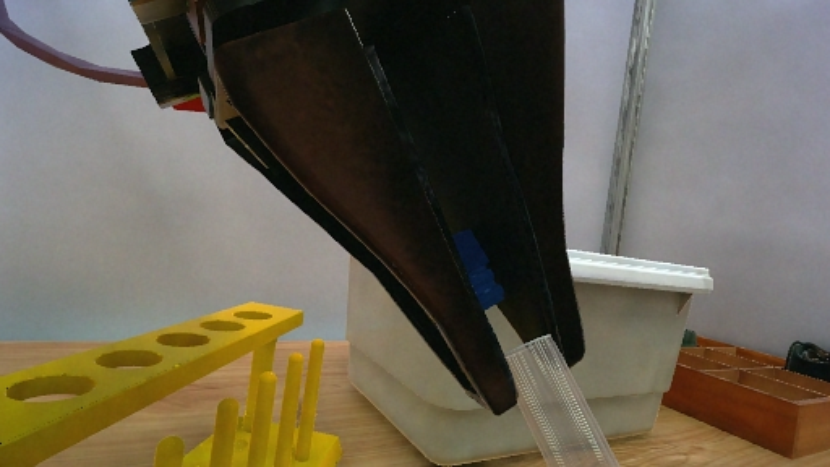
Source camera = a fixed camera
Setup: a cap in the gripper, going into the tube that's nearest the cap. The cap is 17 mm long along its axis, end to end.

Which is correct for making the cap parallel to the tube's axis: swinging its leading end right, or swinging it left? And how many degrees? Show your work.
Leading end at [486, 309]
10 mm back along its center line: [461, 270]
If it were straight, that would be at [466, 269]
The difference has a component of 4.6 px left
At about 4.47 px/mm, that's 4.6 / 4.47 = 1.0 mm
Its rear end leans asin(1.0 / 10) = 6° that way, so its leading end points right
=> Left, 6 deg
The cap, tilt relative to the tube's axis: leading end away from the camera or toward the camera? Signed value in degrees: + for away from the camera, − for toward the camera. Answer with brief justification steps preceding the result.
Leading end at [486, 309]
10 mm back along its center line: [461, 270]
If it were straight, that would be at [466, 269]
The difference has a component of 2.7 px toward the camera
At about 1.26 px/mm, that's 2.7 / 1.26 = 2.1 mm
Its rear end leans asin(2.1 / 10) = 12° that way, so its leading end points away from the camera
=> +12
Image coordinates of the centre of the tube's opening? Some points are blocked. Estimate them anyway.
[523, 347]
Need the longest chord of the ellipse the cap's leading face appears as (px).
50 px
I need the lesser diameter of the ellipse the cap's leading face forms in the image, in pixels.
2 px
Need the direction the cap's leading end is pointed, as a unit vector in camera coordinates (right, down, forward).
[0.51, 0.84, -0.19]
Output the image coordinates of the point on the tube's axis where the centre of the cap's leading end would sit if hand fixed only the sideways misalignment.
[500, 300]
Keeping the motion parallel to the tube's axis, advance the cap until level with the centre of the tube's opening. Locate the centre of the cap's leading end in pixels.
[508, 355]
